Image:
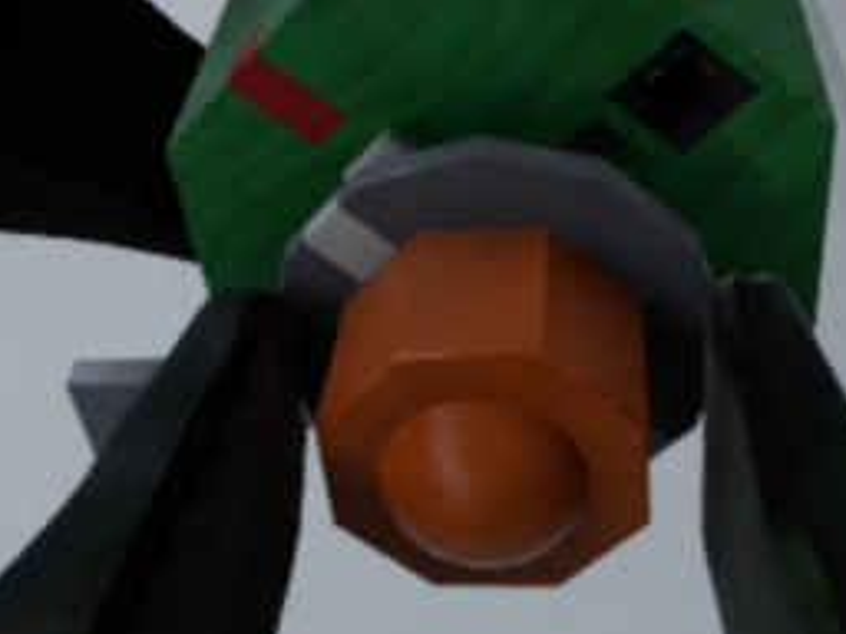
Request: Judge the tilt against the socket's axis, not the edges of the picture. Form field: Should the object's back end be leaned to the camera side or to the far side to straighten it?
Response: The back end should be leaned 5° to the far side.
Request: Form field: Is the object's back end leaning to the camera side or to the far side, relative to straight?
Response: The back end leans 5° to the camera side.
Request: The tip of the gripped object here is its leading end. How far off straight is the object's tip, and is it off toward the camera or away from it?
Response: 5°, away from the camera
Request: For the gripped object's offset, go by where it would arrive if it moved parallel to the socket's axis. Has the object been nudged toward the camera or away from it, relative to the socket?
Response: Toward it
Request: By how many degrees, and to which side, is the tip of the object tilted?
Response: 2° to the right
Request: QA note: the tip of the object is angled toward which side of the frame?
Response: Right
